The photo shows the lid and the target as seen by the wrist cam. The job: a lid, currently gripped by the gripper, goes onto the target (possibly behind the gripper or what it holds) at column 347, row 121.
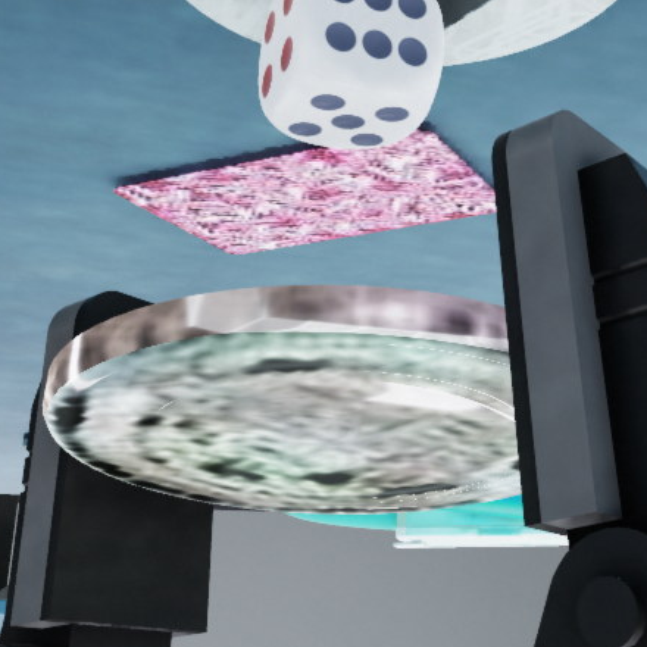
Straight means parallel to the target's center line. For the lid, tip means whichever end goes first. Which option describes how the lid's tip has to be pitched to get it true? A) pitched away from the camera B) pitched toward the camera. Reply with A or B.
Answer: B
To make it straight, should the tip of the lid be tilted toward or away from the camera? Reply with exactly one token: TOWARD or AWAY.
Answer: TOWARD
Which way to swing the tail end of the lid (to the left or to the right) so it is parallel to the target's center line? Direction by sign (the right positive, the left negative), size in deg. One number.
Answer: 1
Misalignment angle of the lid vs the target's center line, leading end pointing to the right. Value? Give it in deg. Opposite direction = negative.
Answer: 1
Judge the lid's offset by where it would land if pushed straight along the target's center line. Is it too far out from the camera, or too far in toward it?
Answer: Too far out from the camera, 4.0 mm.
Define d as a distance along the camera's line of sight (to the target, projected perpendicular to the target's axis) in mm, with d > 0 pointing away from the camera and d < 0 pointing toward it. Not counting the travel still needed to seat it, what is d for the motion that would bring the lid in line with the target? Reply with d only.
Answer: -4.0
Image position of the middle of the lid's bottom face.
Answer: (340, 405)
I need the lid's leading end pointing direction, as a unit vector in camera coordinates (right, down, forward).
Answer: [-0.01, -0.84, 0.53]
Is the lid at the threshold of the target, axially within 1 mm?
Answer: no
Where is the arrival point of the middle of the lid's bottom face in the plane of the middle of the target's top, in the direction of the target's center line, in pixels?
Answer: (346, 136)
